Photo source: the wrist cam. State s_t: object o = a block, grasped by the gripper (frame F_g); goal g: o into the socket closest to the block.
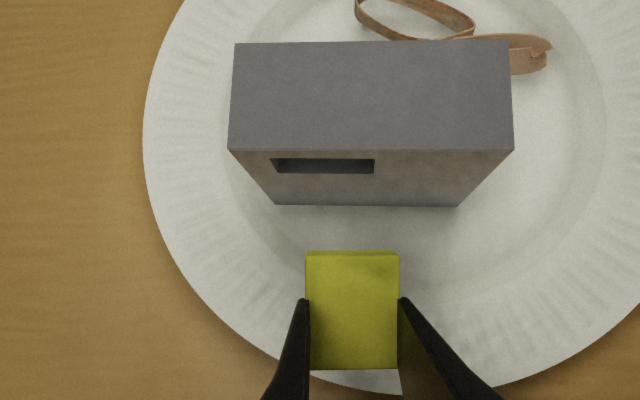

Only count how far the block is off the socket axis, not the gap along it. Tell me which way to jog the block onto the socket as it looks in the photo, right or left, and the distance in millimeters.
Left, 9 millimeters
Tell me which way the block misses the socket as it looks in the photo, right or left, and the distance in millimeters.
Right, 9 millimeters
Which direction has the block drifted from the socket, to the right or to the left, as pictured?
It has drifted to the right.
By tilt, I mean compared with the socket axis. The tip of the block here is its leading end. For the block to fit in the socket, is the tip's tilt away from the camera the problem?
No
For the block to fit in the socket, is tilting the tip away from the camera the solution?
Yes
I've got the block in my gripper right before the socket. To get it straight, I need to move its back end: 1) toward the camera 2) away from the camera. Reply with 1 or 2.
1
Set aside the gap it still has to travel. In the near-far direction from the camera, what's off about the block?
It's too near the camera.
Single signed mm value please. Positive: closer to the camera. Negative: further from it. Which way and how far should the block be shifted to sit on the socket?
-7
